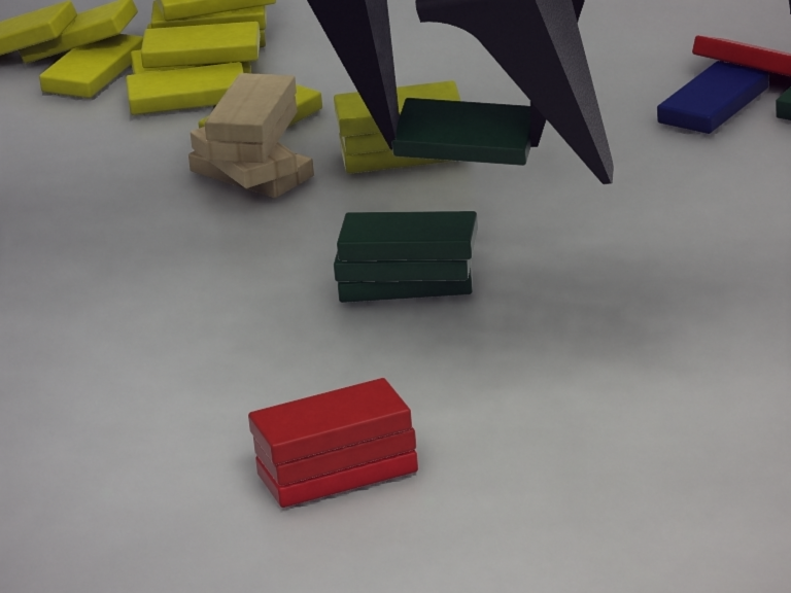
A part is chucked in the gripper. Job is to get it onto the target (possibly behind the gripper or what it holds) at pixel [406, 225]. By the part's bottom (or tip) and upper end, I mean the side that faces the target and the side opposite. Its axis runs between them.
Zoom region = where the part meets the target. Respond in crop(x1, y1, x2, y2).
crop(190, 0, 620, 430)
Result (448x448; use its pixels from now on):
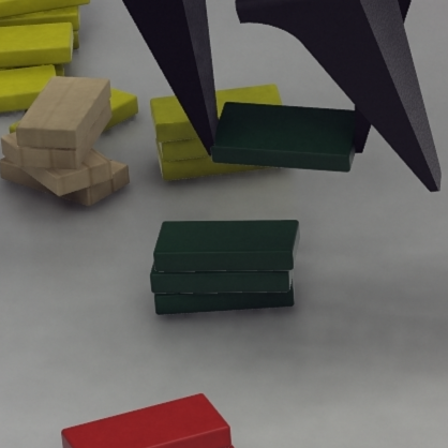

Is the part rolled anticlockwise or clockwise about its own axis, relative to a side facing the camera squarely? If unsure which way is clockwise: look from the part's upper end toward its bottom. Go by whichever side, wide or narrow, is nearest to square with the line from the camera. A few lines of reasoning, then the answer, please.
Across its bottom, its midline runs from (219, 140) to (356, 150)
Square to the camera, that would run from (217, 153) to (357, 137)
So it's rolled about 16° clockwise
Answer: clockwise

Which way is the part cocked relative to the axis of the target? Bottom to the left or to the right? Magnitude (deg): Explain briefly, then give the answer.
Bottom at (287, 145)
10 mm back along its center line: (284, 120)
If it were straight, that would be at (285, 115)
The difference has a component of 1.2 px to the left
At about 3.37 px/mm, that's 1.2 / 3.37 = 0.4 mm
Its upper end leans asin(0.4 / 10) = 2° that way, so its bottom points to the right
Answer: right, 2 degrees

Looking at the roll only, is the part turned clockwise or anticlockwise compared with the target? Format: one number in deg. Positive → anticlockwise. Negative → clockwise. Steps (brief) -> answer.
Across its bottom, its midline runs from (219, 140) to (356, 150)
Matched to the target, that would run from (217, 146) to (358, 144)
So it's rolled about 7° clockwise
Answer: -7

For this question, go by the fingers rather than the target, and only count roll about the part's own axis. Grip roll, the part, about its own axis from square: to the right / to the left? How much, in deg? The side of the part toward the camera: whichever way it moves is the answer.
left, 7 degrees

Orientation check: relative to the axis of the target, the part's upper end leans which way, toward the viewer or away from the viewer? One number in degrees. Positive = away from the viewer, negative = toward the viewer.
-16

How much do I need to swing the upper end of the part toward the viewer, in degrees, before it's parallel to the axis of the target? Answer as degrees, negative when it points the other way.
-16

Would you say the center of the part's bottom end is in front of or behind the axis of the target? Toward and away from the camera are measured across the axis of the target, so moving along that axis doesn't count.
behind

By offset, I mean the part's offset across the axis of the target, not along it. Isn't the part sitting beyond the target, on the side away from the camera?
Yes
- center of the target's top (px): (226, 235)
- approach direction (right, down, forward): [0.07, 0.88, 0.47]
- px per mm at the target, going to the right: 3.3
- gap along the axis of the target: 26.3 mm
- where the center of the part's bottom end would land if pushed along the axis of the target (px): (293, 223)
